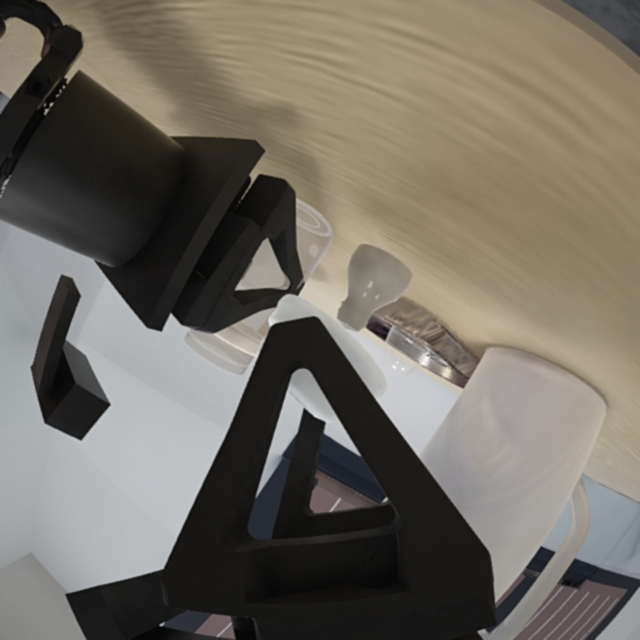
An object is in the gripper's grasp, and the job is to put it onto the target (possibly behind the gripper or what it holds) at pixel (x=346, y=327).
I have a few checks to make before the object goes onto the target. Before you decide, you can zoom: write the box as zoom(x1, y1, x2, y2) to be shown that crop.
zoom(170, 240, 380, 450)
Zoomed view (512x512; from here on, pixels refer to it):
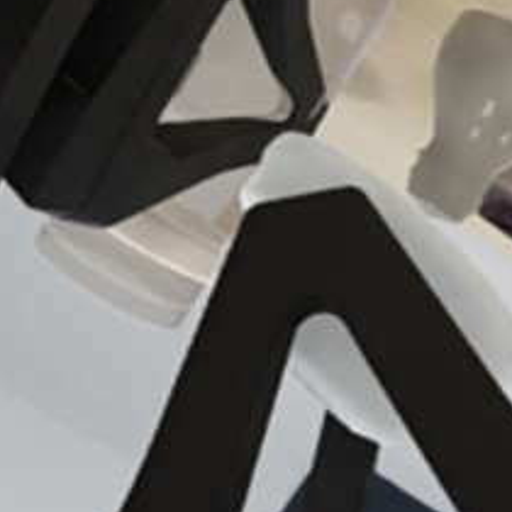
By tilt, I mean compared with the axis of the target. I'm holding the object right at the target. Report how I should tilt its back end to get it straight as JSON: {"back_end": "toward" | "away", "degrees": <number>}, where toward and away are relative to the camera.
{"back_end": "away", "degrees": 14}
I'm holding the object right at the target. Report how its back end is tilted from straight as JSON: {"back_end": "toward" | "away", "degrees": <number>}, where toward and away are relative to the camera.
{"back_end": "toward", "degrees": 14}
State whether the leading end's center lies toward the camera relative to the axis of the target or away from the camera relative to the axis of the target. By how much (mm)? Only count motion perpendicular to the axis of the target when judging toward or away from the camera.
Can't tell exactly from this view: somewhere between 6.0 mm toward and 16.0 mm away. A closer look or another angle would help.
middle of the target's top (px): [430, 212]
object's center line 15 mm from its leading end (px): [332, 329]
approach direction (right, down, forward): [0.53, -0.85, 0.05]
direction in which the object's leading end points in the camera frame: [0.68, -0.69, 0.26]
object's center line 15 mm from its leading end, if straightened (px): [348, 341]
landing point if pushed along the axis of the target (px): [429, 210]
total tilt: 18°
